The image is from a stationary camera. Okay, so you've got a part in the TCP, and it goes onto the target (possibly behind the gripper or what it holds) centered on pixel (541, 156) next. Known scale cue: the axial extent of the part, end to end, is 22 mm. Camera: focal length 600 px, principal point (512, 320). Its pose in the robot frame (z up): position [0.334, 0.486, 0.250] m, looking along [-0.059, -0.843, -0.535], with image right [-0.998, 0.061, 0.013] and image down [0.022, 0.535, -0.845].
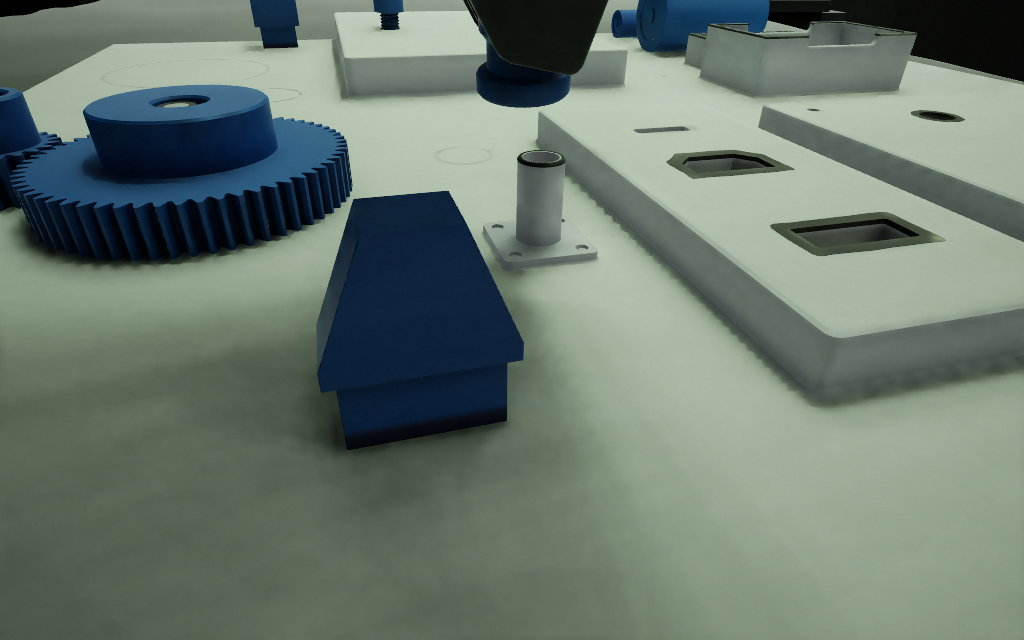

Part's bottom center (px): (523, 91)
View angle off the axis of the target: 72.9 degrees
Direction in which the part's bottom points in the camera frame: [0.00, 0.77, 0.64]
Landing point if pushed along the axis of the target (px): (521, 161)
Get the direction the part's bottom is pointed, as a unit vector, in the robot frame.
[-0.02, -0.13, -0.99]
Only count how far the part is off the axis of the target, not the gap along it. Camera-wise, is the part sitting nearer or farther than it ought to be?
nearer
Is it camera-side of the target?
Yes.
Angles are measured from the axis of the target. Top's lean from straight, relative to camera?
7.7° toward the camera.
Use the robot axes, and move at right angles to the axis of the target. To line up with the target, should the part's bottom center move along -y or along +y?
-y
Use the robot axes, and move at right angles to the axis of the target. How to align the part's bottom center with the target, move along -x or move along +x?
-x
